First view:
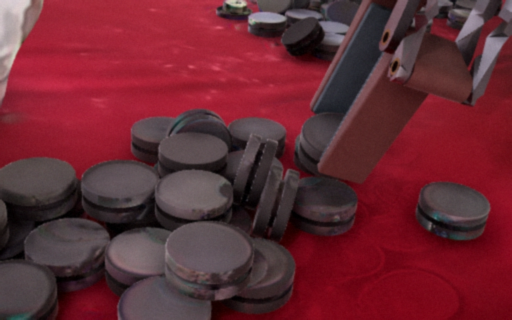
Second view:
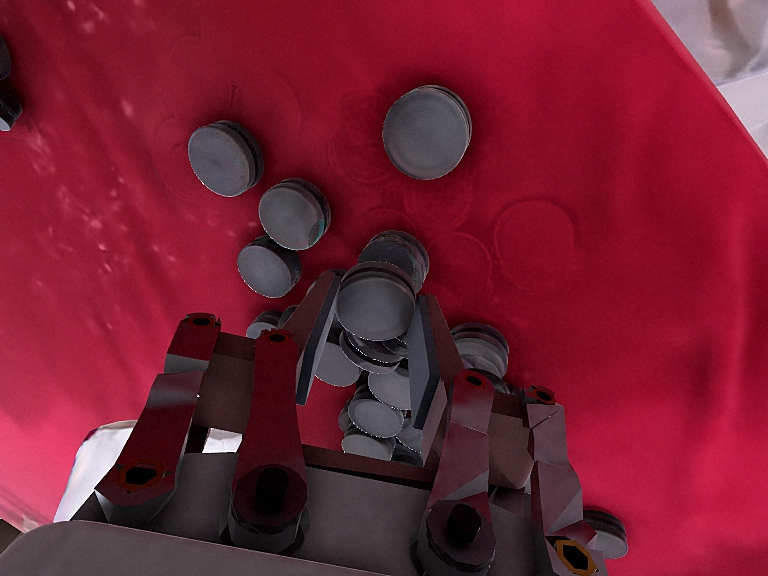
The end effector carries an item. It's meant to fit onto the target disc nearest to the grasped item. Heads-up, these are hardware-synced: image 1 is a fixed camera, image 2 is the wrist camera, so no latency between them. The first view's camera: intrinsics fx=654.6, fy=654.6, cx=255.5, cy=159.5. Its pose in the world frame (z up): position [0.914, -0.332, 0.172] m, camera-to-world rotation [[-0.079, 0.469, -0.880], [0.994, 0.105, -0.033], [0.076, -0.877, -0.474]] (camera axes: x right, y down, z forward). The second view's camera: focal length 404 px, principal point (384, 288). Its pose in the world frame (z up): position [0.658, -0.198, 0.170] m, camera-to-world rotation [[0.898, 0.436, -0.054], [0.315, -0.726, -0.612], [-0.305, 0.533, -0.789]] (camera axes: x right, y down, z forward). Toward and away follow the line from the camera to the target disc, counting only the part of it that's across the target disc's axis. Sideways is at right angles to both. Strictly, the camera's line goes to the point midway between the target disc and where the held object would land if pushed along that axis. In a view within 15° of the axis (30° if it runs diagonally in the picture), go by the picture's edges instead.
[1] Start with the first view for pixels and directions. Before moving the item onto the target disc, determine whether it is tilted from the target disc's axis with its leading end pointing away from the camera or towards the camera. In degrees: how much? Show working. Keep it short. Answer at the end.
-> If it were straight, the item would be seen about 63° from end-on
It's seen about 51° from end-on
Its tail end leans 63 - 51 = 12° towards the camera, so its leading end points away from the camera
Answer: 12° away

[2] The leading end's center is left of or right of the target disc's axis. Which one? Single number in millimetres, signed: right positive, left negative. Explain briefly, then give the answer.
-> Leading end at (333, 156), target disc at (323, 193)
Gap along the axis ≈ 20.6 mm
Pushed straight on, it lands at (327, 194)
Its miss has a component of 4.9 px right
Scale that way ≈ 2.13 px/mm
Offset = 4.9 / 2.13 = 2.3 mm
Answer: 2.3

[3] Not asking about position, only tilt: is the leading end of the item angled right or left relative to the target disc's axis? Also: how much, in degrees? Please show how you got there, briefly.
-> Leading end at (333, 156)
10 mm back along its center line: (337, 139)
If it were straight, that would be at (336, 136)
The difference has a component of 1.1 px right
At about 2.24 px/mm, that's 1.1 / 2.24 = 0.5 mm
Its tail end leans asin(0.5 / 10) = 3° that way, so its leading end points left
Answer: 3° left
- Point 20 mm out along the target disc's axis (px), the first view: (328, 156)
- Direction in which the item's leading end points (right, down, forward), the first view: [-0.09, 0.75, 0.65]
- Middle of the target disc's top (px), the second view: (389, 272)
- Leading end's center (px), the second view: (377, 292)
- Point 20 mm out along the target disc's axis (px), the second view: (376, 295)
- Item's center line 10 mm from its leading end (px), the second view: (375, 307)
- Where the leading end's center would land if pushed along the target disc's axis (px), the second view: (391, 269)
